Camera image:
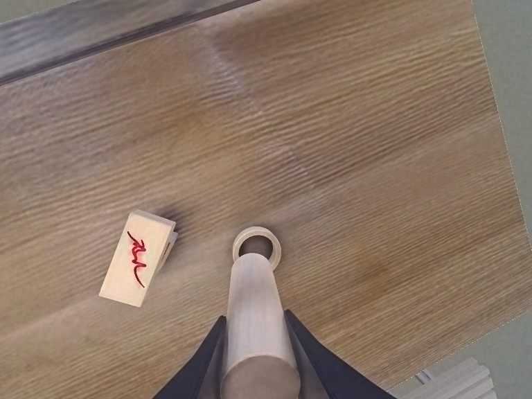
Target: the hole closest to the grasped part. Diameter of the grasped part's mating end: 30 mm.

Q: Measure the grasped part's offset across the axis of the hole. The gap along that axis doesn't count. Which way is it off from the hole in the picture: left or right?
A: Left
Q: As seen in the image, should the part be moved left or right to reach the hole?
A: Right
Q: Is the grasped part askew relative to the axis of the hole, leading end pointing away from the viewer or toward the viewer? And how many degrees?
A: toward, 3.5 degrees
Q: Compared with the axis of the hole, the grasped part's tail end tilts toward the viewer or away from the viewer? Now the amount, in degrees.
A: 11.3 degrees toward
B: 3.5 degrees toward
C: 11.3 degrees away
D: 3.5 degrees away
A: D
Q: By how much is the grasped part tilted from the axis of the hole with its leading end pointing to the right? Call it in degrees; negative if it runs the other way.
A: 5.4
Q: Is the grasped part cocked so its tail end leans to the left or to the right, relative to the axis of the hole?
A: left
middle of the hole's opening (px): (257, 253)
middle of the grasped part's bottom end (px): (251, 272)
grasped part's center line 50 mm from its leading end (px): (255, 316)
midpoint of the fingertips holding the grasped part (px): (253, 317)
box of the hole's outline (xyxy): [238, 234, 276, 272]
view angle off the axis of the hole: 19.5 degrees
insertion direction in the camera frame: [-0.16, -0.10, 0.98]
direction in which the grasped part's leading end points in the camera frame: [-0.09, -0.18, 0.98]
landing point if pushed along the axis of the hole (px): (248, 258)
